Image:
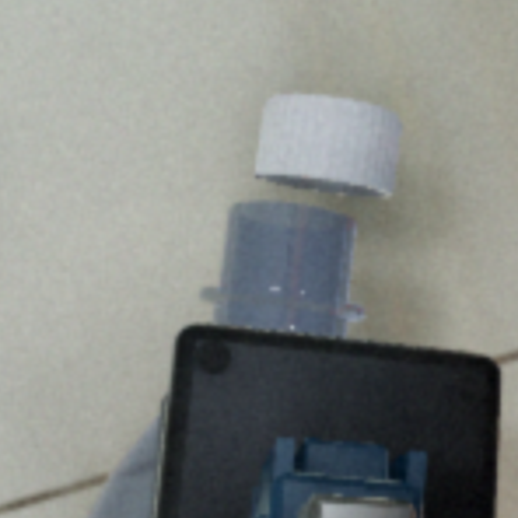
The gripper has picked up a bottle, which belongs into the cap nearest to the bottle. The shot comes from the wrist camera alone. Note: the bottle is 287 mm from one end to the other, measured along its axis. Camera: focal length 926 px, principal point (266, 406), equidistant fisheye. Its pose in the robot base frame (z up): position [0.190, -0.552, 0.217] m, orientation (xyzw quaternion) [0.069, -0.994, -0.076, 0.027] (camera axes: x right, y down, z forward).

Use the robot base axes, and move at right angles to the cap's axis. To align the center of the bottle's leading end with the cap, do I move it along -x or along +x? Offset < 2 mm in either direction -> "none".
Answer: -x

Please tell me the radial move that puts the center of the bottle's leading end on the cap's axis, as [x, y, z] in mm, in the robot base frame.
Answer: [-6.9, 0.0, -18.5]

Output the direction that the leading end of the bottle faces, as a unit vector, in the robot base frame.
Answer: [0.01, -0.99, -0.15]

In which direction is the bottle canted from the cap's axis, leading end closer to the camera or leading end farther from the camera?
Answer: farther

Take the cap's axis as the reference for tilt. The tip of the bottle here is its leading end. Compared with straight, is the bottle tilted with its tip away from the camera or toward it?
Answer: It's tilted with its tip away from the camera.

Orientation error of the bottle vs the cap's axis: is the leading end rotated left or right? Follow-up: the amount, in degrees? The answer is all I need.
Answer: 1° left

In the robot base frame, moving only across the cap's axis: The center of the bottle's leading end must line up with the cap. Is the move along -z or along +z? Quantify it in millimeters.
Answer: Unclear from this view: probably between 28.0 mm -z and 4.0 mm -z. A closer look or another angle would help.
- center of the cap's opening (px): (323, 185)
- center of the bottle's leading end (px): (292, 216)
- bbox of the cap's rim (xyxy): [260, 174, 386, 196]
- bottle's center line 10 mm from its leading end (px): (286, 267)
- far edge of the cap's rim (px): (321, 191)
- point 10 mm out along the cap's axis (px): (317, 231)
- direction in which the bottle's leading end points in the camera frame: [0.12, -0.99, 0.00]
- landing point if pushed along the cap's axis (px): (298, 172)
